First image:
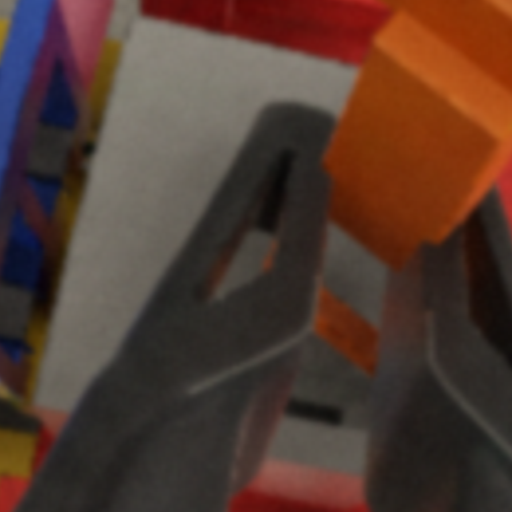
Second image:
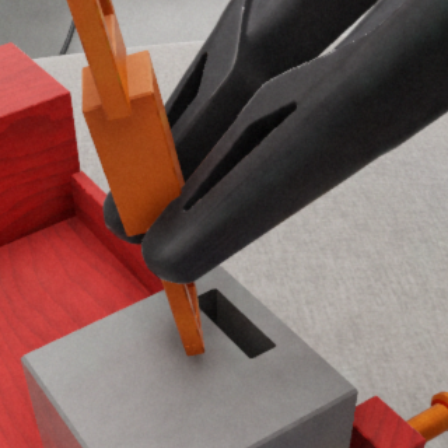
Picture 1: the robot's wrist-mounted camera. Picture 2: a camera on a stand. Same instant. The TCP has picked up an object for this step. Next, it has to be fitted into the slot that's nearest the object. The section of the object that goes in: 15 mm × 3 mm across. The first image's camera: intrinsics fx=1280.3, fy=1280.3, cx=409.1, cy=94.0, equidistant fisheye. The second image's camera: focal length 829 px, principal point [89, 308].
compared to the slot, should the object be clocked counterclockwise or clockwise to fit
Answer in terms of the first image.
counterclockwise

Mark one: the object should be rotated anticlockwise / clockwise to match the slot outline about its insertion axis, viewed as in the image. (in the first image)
anticlockwise

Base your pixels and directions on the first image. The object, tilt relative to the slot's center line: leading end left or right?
left

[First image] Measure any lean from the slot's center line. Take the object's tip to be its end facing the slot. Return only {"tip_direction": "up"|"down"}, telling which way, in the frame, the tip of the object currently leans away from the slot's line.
{"tip_direction": "down"}

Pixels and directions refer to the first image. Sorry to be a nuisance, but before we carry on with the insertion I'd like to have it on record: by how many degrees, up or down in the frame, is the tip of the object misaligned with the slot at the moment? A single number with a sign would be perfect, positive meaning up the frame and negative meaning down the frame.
-10°

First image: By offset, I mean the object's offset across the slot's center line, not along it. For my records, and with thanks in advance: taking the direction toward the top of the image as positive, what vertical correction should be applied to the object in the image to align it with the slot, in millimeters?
-5.7 mm

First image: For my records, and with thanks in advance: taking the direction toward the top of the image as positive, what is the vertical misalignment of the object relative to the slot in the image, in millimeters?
+5.7 mm

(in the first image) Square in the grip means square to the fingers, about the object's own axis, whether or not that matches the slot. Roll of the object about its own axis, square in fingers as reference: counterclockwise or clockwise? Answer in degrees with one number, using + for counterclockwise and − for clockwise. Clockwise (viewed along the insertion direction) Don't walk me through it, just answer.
-28

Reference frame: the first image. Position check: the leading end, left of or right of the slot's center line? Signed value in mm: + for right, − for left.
3.7

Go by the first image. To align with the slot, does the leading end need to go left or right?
left
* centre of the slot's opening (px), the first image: [286, 387]
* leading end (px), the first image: [328, 325]
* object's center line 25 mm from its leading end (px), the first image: [391, 206]
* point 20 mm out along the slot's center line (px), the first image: [313, 352]
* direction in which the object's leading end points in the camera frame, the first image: [-0.24, 0.51, 0.82]
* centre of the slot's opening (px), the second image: [232, 321]
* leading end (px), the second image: [191, 320]
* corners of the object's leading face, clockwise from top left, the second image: [179, 290], [196, 286], [205, 354], [187, 357]
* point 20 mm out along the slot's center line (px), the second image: [232, 227]
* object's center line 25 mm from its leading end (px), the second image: [157, 210]
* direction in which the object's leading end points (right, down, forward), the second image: [0.29, 0.65, 0.71]
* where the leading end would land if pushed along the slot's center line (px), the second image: [192, 328]
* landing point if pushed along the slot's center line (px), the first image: [326, 328]

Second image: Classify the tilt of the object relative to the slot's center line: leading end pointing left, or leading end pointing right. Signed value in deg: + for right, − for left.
10

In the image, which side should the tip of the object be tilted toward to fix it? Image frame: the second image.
Left
